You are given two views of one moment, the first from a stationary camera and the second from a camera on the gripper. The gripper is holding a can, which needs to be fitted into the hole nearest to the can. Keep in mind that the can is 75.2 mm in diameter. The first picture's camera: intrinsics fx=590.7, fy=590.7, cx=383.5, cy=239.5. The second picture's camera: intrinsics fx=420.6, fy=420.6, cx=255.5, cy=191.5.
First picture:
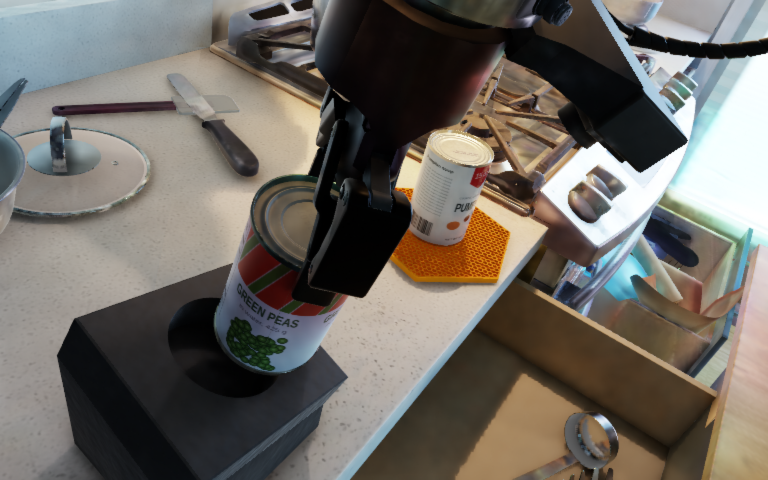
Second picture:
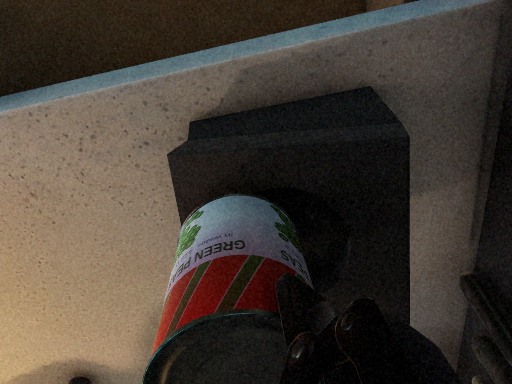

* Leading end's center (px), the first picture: [269, 326]
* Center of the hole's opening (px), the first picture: [227, 344]
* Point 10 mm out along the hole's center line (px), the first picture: [234, 335]
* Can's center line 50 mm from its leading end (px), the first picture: [288, 284]
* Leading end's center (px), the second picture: [238, 248]
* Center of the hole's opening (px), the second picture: [285, 246]
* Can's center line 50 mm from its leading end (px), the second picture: [240, 296]
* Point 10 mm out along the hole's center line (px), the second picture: [283, 254]
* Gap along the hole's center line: 13 mm
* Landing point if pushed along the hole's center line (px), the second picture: [243, 238]
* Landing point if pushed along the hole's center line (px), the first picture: [260, 337]

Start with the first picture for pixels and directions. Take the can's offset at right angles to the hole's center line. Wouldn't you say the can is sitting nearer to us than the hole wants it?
No

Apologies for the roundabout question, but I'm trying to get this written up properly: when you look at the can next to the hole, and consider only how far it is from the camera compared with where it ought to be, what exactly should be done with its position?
Move it closer to the camera

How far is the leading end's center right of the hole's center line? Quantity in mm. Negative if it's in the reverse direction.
15

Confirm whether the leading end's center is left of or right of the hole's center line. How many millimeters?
Right, 15 mm

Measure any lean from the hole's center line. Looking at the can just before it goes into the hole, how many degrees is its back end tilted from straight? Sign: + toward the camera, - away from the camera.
+13°

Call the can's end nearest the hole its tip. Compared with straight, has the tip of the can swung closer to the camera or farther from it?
farther

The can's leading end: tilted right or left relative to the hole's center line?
Right

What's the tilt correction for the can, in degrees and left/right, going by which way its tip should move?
7° left

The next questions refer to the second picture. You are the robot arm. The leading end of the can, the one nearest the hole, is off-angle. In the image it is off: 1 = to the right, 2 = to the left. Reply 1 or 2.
2
